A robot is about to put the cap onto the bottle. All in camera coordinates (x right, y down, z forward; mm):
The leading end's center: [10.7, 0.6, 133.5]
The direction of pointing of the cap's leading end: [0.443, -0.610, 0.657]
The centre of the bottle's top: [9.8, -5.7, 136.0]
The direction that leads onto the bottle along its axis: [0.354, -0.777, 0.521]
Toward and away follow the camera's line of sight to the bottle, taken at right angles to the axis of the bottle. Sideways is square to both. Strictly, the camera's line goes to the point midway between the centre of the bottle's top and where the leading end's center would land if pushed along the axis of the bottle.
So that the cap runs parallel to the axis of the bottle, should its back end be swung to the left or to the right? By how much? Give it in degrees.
Right, 8 deg

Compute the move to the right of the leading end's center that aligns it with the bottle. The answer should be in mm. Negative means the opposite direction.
-3.3

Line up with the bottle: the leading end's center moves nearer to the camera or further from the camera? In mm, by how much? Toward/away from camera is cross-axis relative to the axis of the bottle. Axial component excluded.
Nearer, 0.9 mm

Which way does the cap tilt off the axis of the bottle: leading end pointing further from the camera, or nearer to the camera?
Further
